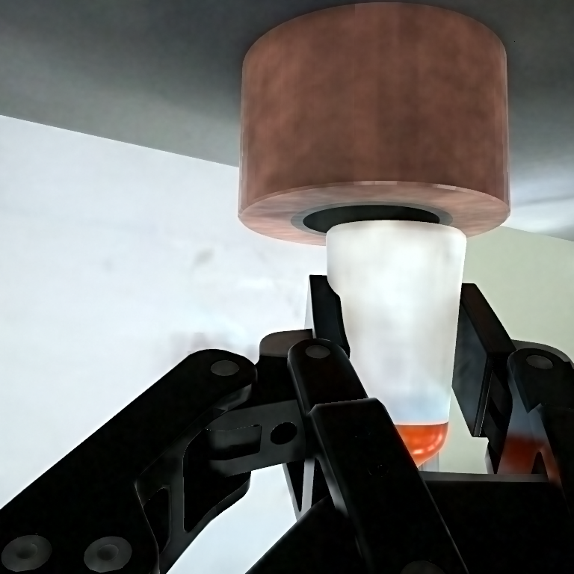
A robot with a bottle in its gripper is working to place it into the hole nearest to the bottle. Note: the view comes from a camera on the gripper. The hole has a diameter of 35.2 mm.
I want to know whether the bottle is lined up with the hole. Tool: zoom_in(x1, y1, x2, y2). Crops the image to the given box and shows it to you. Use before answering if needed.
zoom_in(250, 130, 550, 430)
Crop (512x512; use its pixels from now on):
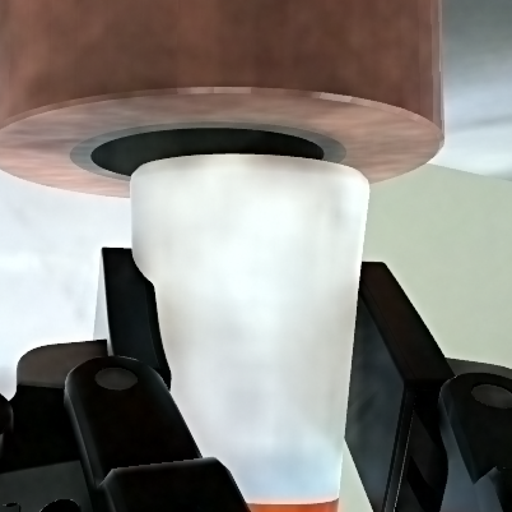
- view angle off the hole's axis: 77°
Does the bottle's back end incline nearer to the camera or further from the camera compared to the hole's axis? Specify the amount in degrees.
further, 4°
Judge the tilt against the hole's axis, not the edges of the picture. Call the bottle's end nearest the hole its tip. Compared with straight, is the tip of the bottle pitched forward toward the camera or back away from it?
The tip is pitched forward toward the camera.
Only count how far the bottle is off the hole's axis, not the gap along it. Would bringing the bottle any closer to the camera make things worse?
Yes
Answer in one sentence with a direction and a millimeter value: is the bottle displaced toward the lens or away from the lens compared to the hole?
It is displaced 5.3 mm toward the lens.
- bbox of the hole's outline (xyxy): [91, 128, 324, 182]
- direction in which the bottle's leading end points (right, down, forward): [0.05, -1.00, 0.06]
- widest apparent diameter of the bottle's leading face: 236 px
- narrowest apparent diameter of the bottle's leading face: 37 px
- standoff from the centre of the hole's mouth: 3.4 mm
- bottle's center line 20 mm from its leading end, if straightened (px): (248, 307)
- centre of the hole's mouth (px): (205, 157)
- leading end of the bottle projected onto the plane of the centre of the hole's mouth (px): (248, 148)
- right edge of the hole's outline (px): (323, 156)
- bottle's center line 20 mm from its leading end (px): (242, 307)
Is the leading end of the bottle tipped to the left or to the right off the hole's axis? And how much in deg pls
right, 2°
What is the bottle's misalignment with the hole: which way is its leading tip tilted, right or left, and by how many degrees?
Right, 2 degrees
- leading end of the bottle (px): (248, 171)
